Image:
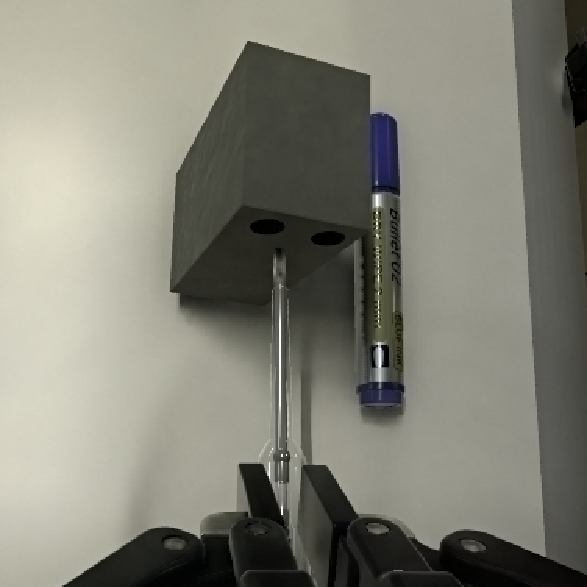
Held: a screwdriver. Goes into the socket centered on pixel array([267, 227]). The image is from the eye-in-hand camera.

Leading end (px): (279, 248)
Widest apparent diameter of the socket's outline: 35 px
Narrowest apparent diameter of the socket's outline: 16 px
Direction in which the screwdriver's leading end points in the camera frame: [0.03, -0.97, 0.24]
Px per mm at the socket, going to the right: 3.3
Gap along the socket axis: 0.0041 m
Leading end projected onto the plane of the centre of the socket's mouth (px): (279, 236)
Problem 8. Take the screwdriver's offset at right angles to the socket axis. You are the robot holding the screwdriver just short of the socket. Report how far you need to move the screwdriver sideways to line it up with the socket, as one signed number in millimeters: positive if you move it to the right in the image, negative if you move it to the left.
-3.9 mm
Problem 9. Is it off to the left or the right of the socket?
right
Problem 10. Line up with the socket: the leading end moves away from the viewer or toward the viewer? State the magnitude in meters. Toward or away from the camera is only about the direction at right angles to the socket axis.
0.0066 m toward
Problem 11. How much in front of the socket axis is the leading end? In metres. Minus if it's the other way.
-0.0066
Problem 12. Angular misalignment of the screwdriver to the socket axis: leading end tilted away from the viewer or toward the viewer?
Away
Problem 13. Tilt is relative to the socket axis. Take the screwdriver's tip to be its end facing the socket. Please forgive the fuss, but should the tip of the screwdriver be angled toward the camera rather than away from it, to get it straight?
Yes
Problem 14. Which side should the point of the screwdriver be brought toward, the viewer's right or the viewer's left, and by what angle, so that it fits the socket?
The viewer's right, 2°
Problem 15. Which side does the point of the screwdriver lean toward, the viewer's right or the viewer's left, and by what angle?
The viewer's left, 2°
